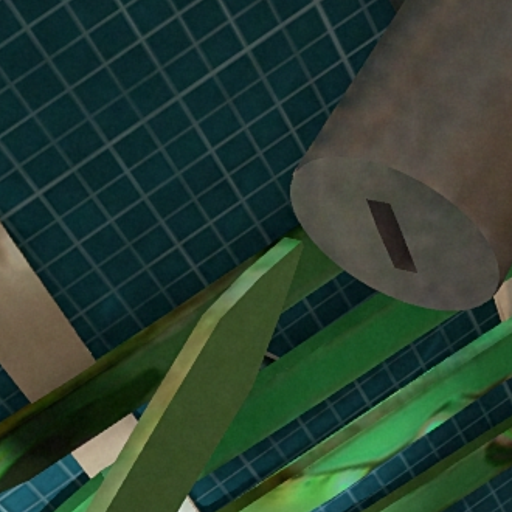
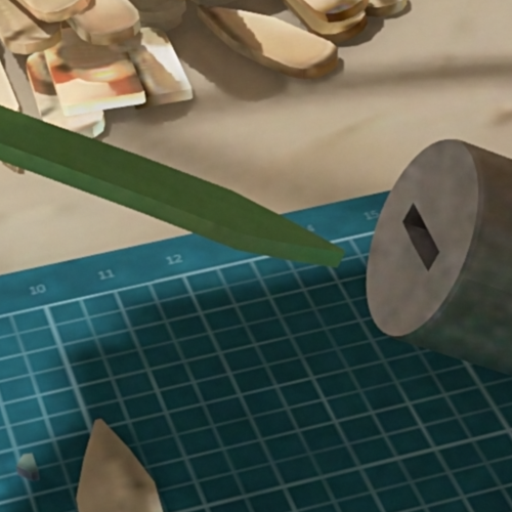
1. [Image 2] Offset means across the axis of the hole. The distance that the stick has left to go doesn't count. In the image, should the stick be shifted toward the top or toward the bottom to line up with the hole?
Toward the top

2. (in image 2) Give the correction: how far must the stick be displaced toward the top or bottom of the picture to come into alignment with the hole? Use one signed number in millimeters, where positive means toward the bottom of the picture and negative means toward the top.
-5 mm

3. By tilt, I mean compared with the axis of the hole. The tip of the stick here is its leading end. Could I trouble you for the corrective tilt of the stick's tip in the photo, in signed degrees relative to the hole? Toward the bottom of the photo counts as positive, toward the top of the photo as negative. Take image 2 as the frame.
-2°

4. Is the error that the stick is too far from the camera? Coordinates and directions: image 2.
Yes
